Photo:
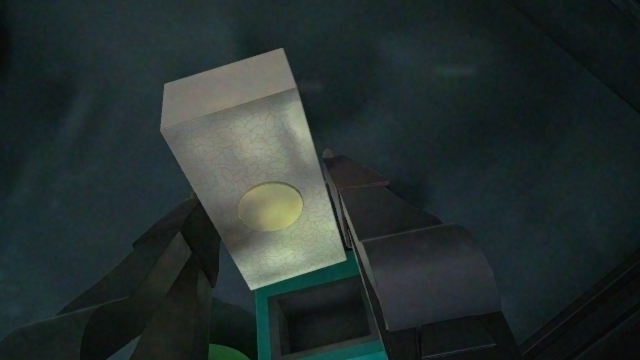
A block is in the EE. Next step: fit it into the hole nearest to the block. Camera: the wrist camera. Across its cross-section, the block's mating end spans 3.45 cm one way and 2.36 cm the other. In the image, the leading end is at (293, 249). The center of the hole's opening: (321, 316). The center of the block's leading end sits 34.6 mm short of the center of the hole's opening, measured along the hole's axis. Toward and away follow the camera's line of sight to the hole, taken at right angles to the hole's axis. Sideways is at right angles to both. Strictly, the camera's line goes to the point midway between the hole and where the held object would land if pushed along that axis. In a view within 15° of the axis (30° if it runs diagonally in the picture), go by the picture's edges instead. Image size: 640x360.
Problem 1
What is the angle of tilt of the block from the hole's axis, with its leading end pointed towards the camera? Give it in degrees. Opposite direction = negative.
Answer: 1.8

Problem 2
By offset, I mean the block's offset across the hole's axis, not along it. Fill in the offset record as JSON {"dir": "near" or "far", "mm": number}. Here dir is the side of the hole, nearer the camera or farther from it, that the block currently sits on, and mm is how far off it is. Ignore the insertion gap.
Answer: {"dir": "far", "mm": 8.8}

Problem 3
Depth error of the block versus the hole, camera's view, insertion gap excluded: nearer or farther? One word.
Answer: farther

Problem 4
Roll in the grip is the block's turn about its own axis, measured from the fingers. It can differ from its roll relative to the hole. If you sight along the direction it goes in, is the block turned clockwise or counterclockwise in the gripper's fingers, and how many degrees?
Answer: Counterclockwise, 5.8 degrees

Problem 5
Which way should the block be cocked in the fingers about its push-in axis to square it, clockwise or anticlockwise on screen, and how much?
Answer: clockwise, 5.8°

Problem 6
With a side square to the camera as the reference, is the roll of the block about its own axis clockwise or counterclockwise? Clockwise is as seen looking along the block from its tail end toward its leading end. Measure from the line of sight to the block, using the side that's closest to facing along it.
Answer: clockwise

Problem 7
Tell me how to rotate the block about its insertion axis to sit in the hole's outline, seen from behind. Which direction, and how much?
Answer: Clockwise, 4.7 degrees

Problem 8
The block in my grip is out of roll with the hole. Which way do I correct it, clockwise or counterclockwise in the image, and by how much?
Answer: Clockwise, by 4.7°.

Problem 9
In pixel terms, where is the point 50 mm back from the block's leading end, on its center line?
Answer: (249, 143)

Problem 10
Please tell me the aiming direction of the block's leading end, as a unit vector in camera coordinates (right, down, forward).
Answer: [0.21, 0.71, 0.67]

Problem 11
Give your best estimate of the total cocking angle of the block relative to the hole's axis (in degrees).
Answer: 1.8°
